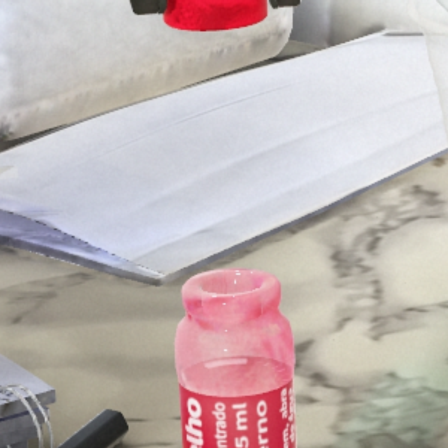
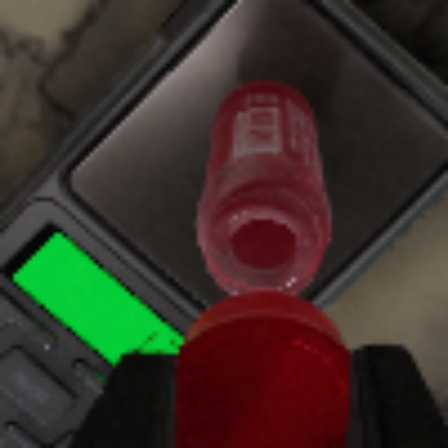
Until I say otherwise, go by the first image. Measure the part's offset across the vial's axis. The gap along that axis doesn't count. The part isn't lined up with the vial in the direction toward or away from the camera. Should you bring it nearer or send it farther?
Nearer
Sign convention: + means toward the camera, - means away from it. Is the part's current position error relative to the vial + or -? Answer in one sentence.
The error is -.
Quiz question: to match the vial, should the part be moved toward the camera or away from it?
Toward it
